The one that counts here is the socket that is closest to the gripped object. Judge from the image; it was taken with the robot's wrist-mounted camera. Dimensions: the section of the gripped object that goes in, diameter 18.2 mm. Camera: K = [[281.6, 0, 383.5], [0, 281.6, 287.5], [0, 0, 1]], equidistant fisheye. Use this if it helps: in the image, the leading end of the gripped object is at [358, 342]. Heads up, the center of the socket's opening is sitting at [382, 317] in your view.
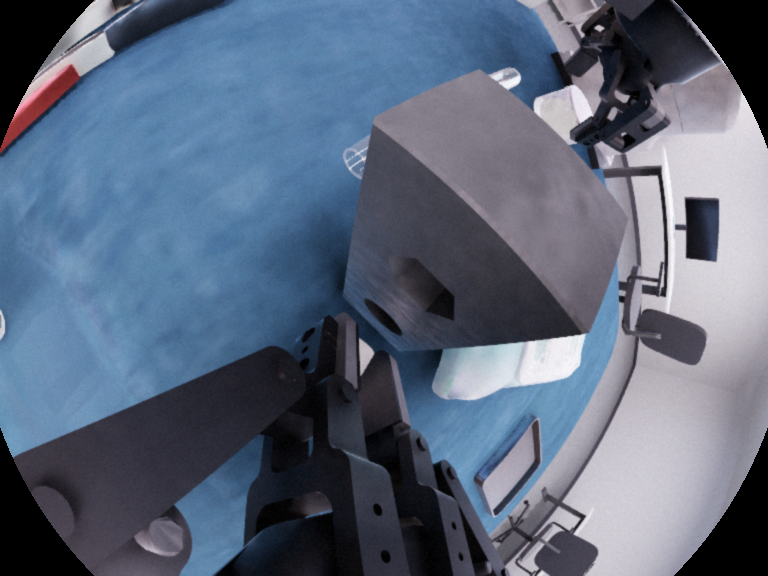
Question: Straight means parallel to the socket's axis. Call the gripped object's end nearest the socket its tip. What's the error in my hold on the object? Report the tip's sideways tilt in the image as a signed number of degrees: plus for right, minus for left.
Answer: -8°
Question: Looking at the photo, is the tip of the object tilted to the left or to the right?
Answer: To the left.
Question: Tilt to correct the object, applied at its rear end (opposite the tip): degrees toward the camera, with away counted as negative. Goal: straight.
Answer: -6°
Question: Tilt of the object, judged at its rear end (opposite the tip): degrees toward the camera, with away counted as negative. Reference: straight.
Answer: 6°
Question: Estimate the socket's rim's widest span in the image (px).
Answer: 53 px
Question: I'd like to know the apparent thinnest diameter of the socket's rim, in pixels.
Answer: 11 px
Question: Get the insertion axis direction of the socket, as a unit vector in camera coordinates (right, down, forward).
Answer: [0.68, -0.68, 0.28]
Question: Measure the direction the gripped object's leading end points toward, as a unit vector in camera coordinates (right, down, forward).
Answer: [0.56, -0.73, 0.39]
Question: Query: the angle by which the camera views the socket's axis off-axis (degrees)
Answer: 78°
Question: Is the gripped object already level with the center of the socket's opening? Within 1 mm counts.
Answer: no
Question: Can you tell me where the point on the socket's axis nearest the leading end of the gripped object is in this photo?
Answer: [359, 341]
